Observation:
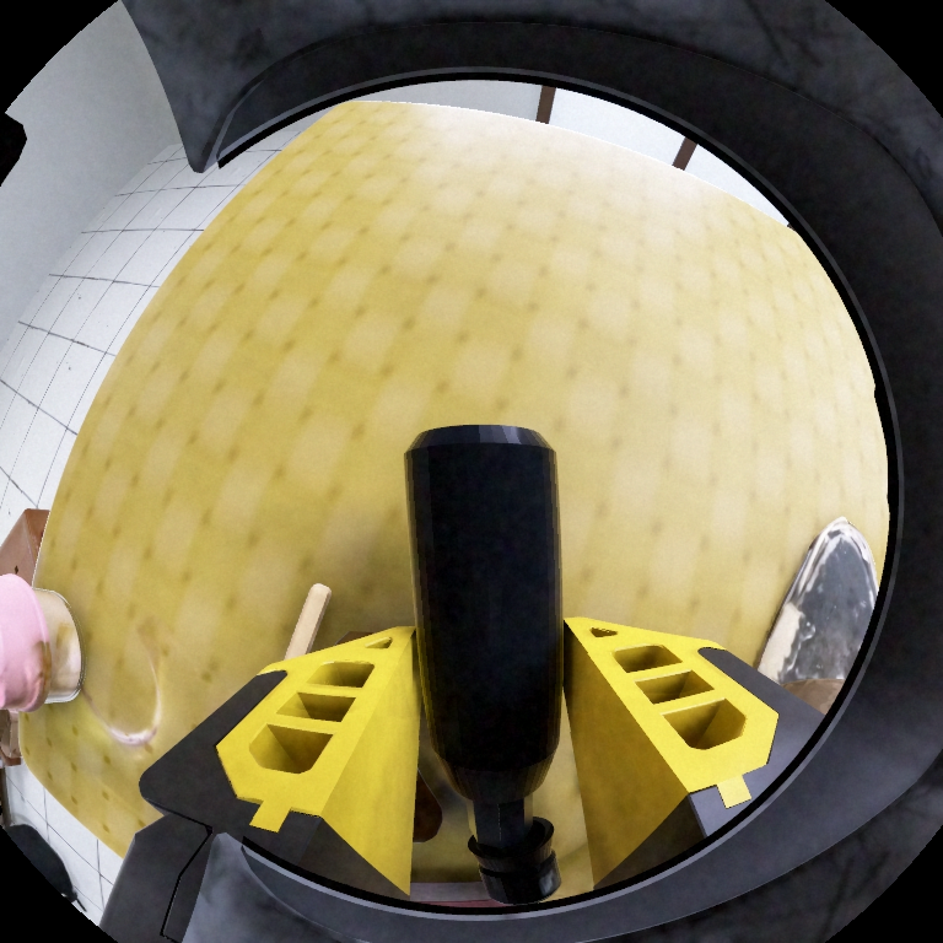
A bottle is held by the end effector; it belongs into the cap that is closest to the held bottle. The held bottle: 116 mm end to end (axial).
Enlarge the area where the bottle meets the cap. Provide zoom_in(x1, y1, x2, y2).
zoom_in(390, 660, 670, 940)
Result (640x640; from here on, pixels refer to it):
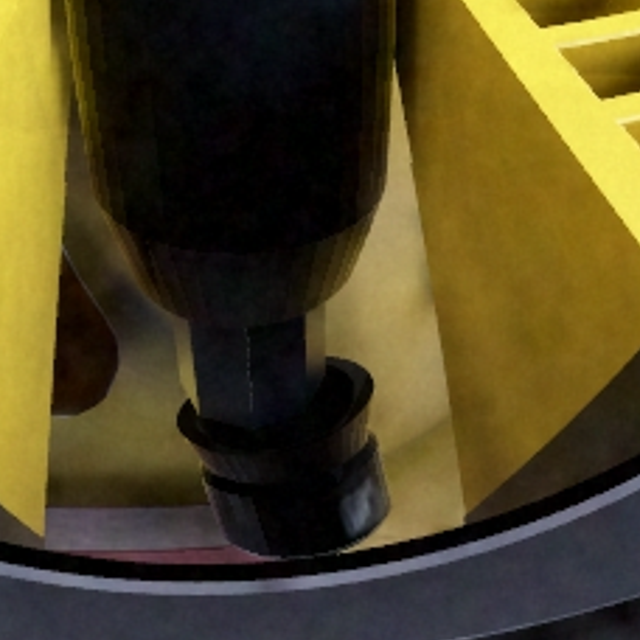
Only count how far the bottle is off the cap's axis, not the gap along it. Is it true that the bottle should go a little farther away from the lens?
No
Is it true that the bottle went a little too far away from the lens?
Yes
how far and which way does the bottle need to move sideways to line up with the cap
2 mm right
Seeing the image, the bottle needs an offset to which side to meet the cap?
The right
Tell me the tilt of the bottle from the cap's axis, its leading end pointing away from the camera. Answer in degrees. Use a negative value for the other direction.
14
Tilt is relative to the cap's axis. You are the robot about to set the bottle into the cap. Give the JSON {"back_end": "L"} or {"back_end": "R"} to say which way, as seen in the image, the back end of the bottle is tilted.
{"back_end": "R"}
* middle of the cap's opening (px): (275, 403)
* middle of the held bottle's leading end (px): (252, 380)
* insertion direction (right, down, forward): [0.20, 0.94, -0.26]
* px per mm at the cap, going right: 7.6
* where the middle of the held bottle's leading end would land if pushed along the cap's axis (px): (257, 400)
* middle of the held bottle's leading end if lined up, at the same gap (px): (270, 384)
